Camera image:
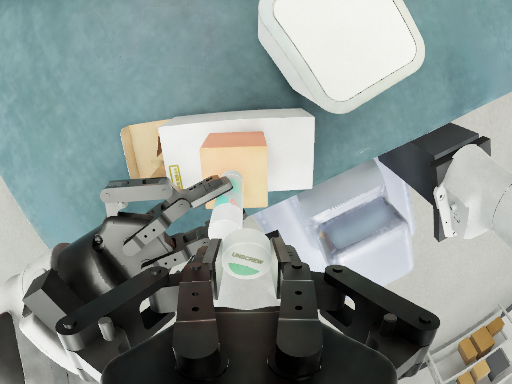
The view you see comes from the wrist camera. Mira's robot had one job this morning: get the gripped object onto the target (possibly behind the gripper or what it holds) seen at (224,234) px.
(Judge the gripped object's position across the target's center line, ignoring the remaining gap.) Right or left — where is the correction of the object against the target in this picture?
Left
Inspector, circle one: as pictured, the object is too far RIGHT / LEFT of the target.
Right
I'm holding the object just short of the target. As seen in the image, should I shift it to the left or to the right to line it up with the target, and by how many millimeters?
To the left, 15 mm
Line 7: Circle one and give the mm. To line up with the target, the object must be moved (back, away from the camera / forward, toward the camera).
Back, away from the camera, 4 mm
